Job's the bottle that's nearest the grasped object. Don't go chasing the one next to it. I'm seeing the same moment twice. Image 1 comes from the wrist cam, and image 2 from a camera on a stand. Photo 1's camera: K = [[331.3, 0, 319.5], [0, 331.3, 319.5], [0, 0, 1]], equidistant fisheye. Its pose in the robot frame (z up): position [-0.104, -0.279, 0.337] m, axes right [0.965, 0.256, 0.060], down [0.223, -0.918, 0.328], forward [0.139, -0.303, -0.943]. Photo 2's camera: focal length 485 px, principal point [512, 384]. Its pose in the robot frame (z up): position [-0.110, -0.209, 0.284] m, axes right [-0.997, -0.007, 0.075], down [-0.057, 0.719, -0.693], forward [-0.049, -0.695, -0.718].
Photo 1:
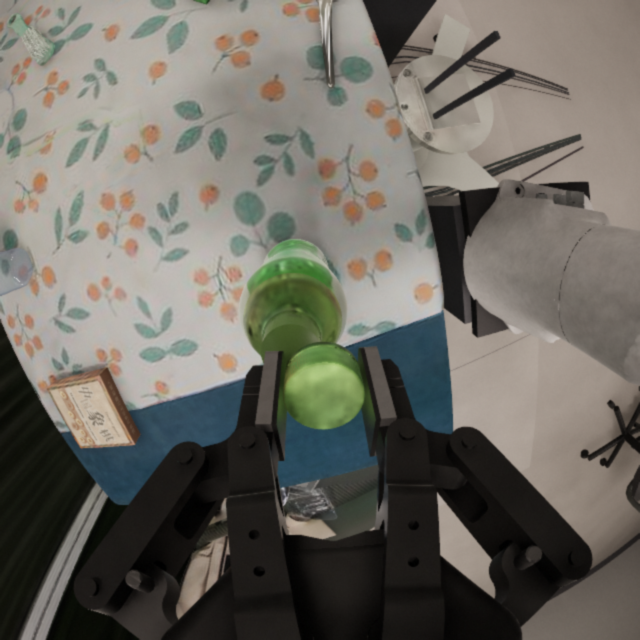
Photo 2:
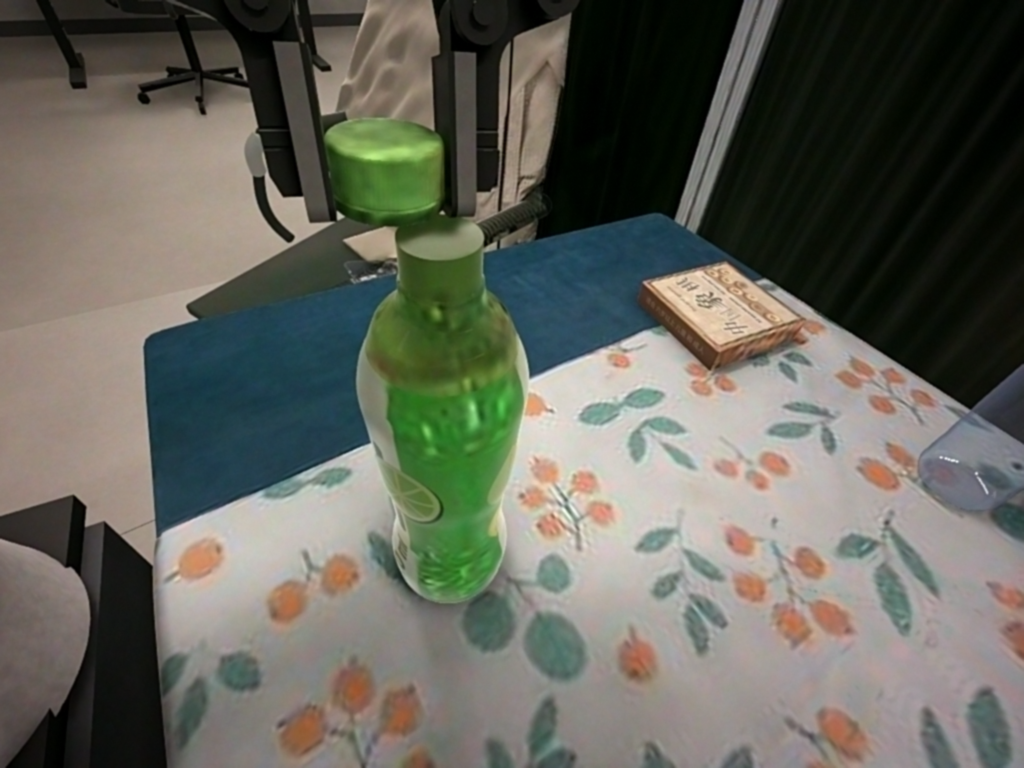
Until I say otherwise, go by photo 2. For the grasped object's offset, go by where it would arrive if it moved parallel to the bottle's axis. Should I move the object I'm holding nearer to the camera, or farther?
I should move it nearer.
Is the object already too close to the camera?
No
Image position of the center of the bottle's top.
[439, 235]
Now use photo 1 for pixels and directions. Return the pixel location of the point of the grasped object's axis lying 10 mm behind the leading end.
[323, 388]
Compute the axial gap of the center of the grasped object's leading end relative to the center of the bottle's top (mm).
7.5
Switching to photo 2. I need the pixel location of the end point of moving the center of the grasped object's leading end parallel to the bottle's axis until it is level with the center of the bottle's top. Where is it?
[392, 225]
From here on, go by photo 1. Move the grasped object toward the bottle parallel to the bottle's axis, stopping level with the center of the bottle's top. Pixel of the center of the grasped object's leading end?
[321, 367]
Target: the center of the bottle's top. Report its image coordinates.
[290, 353]
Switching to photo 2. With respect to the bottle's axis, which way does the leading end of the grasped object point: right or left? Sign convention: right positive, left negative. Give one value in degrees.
-2
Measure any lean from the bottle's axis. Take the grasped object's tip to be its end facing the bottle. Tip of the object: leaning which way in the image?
Left
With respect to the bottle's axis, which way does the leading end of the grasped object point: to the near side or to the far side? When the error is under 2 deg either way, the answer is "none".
none
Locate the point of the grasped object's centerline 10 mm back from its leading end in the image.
[387, 163]
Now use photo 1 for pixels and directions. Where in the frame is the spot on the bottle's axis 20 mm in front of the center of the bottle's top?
[289, 376]
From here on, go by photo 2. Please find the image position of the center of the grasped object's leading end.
[389, 200]
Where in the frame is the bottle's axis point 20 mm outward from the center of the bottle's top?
[437, 164]
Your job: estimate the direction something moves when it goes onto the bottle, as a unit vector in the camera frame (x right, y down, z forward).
[-0.07, 0.69, 0.72]
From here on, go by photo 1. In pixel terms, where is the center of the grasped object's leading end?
[322, 375]
